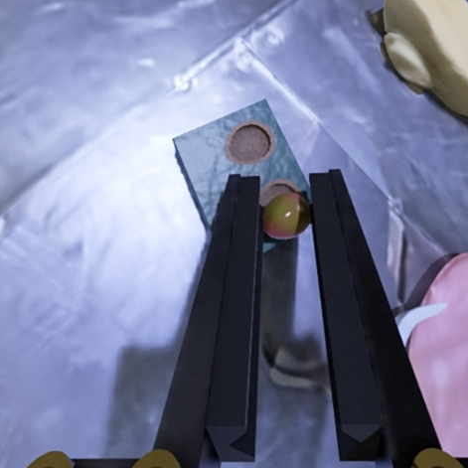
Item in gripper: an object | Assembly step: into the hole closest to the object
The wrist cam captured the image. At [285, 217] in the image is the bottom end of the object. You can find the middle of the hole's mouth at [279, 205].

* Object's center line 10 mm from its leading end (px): [291, 212]
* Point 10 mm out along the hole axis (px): [284, 205]
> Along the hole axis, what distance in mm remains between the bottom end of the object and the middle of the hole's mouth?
Can't tell exactly from nearly end-on: about 13 to 30 mm. A side view would help.
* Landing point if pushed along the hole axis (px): [270, 215]
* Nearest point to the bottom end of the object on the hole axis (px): [295, 205]
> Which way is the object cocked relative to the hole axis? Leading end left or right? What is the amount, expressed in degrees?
Right, 2°
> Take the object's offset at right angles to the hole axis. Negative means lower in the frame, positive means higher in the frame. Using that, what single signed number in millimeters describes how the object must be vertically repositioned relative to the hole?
+5 mm
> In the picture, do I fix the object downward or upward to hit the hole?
Fix it upward in the picture.
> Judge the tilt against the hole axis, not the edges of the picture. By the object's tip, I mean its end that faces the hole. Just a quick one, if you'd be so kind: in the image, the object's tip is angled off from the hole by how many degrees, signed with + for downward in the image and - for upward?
+13°
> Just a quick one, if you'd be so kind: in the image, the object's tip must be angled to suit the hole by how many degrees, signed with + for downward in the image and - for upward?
-13°
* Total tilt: 13°
